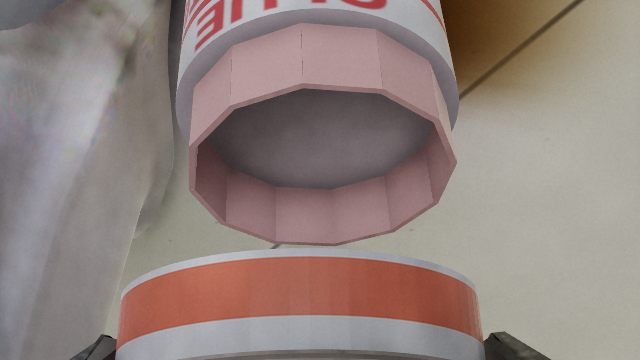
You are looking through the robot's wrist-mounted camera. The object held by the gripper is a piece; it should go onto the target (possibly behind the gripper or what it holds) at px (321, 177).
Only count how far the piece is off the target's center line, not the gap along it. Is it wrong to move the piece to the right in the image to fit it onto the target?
No
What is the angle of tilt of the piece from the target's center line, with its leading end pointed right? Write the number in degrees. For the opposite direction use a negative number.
1.0
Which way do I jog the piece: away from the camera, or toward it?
away
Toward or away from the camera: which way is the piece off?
Toward the camera
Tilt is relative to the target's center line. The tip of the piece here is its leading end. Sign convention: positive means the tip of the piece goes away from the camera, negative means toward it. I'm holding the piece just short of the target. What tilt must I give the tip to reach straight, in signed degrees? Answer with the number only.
11.8
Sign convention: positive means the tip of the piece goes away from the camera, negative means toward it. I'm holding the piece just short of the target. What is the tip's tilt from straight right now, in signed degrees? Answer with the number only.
-11.8
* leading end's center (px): [301, 306]
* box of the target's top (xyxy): [187, 84, 455, 246]
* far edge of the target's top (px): [322, 247]
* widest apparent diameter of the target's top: 268 px
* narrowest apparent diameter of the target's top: 161 px
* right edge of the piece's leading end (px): [477, 302]
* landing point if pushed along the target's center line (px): [297, 165]
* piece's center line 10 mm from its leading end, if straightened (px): [302, 355]
